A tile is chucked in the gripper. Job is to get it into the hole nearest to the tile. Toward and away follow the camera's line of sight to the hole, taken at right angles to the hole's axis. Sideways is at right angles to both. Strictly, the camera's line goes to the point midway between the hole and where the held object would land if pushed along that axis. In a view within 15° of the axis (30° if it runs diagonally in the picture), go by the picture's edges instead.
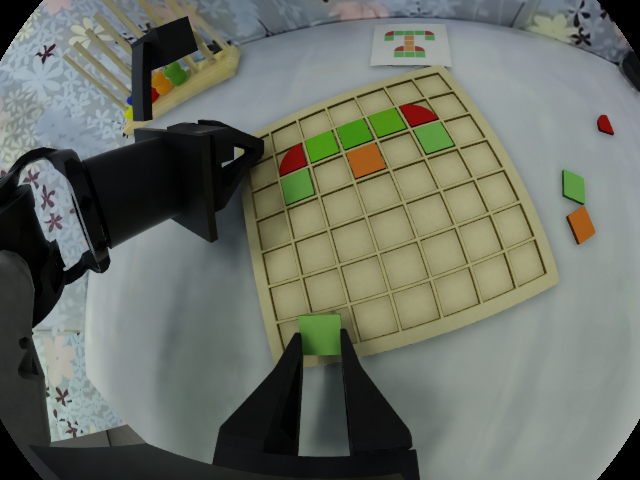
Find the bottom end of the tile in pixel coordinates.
[321, 334]
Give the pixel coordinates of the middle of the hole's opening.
[333, 329]
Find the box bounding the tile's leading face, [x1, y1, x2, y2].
[299, 312, 343, 353]
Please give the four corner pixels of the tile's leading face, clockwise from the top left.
[299, 314], [340, 312], [343, 352], [302, 353]
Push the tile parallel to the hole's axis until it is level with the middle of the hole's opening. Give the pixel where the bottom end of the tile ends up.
[333, 328]
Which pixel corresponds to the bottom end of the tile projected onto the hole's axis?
[322, 334]
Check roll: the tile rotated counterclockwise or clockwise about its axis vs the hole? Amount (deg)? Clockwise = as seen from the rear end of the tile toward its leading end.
clockwise, 12 degrees
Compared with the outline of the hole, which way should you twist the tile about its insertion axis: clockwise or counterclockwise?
Twist it counterclockwise.
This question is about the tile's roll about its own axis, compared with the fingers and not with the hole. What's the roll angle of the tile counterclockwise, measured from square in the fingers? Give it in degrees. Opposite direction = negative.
1
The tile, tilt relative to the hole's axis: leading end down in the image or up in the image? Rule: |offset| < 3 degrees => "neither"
up
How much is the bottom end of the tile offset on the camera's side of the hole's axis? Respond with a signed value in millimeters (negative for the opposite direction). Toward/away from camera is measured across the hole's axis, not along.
-0.4
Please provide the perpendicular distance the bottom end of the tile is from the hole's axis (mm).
0.8 mm
